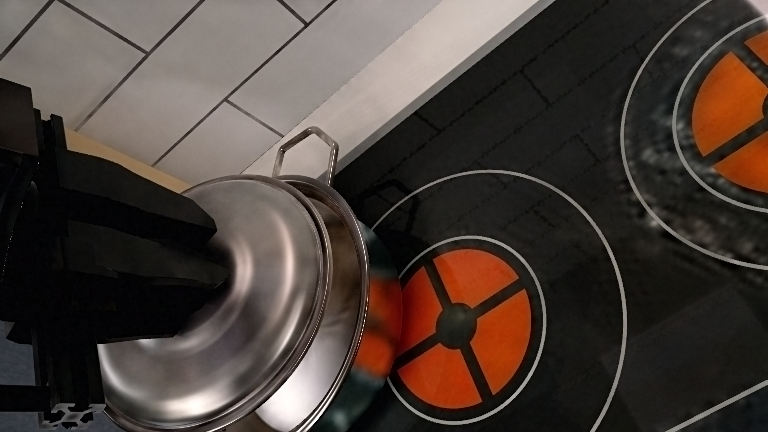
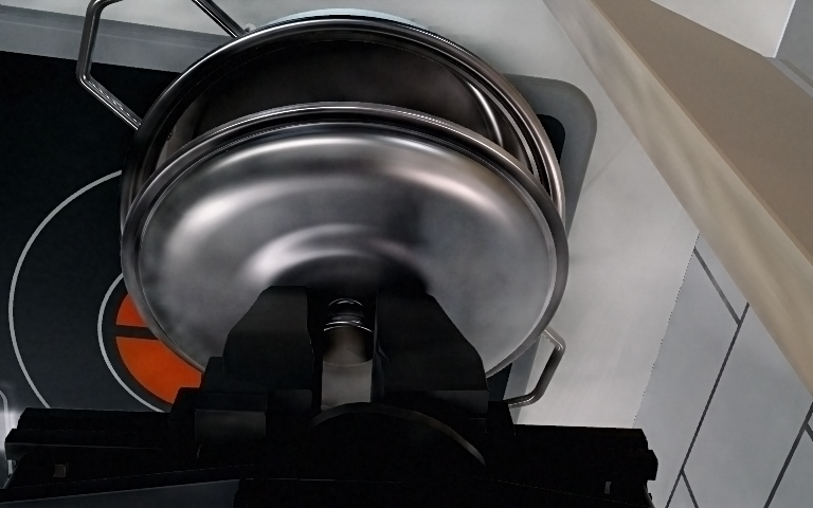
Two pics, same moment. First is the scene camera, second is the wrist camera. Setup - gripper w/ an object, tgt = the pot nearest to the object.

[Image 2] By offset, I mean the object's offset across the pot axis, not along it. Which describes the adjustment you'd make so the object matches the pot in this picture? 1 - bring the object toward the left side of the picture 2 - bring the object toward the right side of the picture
1
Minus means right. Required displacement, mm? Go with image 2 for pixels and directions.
0.7 mm
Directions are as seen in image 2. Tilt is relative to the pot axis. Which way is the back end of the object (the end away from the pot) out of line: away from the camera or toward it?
Away from the camera
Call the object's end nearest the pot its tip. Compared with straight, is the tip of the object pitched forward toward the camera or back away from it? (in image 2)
The tip is pitched forward toward the camera.
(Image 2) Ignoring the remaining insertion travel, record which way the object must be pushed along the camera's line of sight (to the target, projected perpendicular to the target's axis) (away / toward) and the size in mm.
Away, 0.9 mm
